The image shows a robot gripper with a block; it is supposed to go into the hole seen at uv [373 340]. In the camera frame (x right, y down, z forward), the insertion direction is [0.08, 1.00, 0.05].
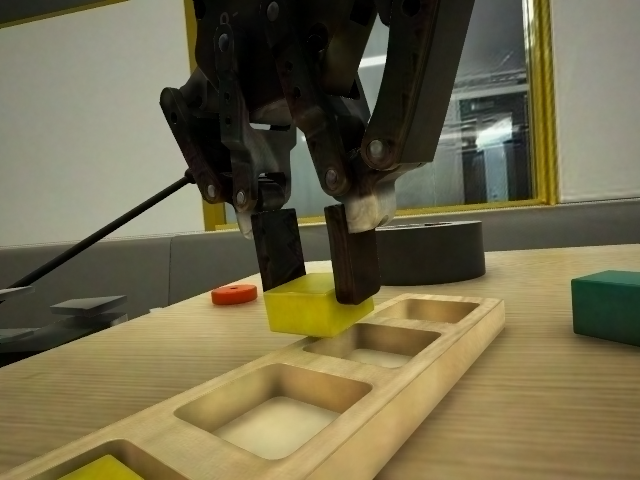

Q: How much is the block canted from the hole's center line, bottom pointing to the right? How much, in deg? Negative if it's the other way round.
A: 5
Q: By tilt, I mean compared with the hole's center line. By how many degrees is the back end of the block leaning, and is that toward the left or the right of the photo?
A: 5°, toward the left.
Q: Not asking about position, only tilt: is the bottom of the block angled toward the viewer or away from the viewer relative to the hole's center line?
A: Away
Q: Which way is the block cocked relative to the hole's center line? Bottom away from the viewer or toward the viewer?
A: Away
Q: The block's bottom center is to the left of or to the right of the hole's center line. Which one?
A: Left
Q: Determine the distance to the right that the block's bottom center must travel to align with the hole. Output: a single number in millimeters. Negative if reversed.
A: 18.6
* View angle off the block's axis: 72°
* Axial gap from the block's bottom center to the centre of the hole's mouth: 4.9 mm
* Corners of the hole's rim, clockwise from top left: [297, 349], [356, 321], [445, 332], [397, 369]
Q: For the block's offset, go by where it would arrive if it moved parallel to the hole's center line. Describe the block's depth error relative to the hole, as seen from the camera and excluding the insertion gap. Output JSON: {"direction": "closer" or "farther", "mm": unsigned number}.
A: {"direction": "farther", "mm": 13.8}
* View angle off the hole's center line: 72°
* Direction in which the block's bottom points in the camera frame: [0.17, 0.98, 0.11]
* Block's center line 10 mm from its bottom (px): [319, 297]
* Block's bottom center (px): [323, 321]
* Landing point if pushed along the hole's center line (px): [324, 333]
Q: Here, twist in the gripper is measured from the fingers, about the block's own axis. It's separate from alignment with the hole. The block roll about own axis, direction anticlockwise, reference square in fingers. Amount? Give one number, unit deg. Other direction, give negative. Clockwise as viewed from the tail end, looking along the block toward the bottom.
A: 0
